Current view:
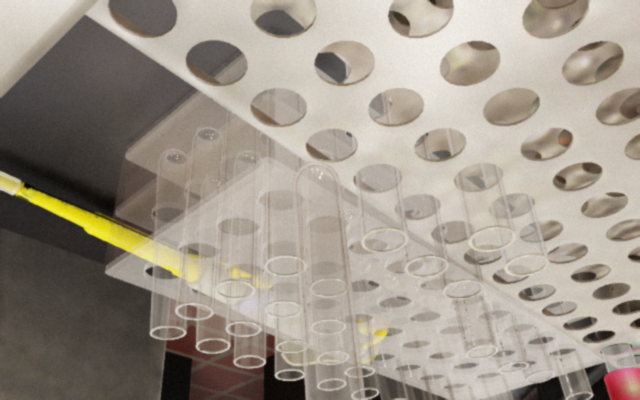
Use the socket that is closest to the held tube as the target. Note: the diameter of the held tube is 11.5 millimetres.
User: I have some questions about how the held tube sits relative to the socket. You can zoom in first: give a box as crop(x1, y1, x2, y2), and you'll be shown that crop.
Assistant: crop(190, 70, 440, 320)
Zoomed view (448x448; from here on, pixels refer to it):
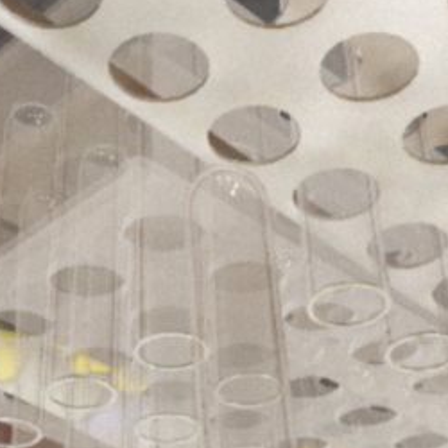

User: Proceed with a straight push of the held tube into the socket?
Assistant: Not yet. Swing the held tube's tail end 2 deg to the left, pivoting on its leading end. Shift the held tube 4.5 mm to the right and 3.3 mm toward the viewer. Then guide it straight in.

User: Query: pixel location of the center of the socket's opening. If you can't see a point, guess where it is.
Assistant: (254, 136)

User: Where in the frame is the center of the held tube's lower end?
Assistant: (222, 173)

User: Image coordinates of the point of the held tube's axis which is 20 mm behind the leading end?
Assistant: (234, 296)

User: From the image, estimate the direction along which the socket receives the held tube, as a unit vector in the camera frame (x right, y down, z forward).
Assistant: [-0.04, -0.81, 0.58]

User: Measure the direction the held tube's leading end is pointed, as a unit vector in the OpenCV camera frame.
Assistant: [-0.08, -0.81, 0.58]

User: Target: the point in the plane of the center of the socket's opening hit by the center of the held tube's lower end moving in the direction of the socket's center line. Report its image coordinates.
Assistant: (222, 153)

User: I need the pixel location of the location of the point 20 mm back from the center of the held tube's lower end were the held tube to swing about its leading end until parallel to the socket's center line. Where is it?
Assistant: (228, 296)
